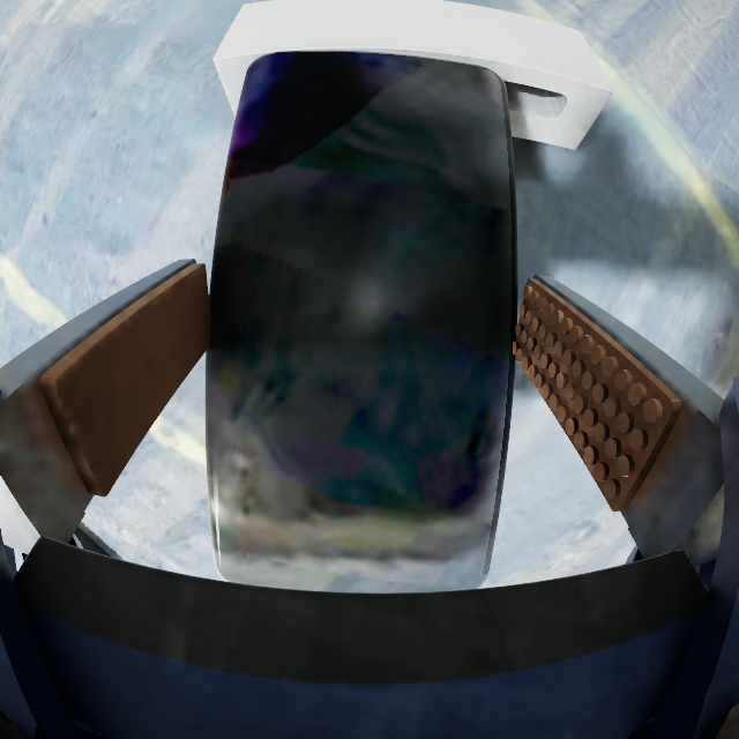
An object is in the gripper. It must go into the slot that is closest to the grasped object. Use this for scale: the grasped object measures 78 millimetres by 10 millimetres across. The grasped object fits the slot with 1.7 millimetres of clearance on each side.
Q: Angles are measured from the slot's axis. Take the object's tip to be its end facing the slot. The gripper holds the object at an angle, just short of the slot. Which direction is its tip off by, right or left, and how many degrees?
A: Right, 2.6 degrees
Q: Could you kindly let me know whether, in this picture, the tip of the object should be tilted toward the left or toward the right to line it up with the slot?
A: The tip should be tilted toward the left.
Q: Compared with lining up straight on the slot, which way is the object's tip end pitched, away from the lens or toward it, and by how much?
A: Toward the lens, 12.3°
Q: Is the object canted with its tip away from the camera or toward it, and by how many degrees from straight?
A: Tip toward the camera, 12.3°
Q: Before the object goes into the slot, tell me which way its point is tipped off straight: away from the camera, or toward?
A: Toward
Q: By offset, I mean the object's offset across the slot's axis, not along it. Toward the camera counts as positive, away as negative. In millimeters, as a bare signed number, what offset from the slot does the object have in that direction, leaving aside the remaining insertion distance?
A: 18.1
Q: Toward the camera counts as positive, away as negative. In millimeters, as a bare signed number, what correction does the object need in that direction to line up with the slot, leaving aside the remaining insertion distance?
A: -18.1
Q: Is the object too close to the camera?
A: Yes.
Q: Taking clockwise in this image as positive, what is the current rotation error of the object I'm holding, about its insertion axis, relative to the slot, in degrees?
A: +2.3°
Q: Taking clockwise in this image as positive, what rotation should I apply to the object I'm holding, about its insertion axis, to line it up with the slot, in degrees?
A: -2.3°
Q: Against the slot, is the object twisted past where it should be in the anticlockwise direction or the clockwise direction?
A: clockwise
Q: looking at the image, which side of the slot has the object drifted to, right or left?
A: left
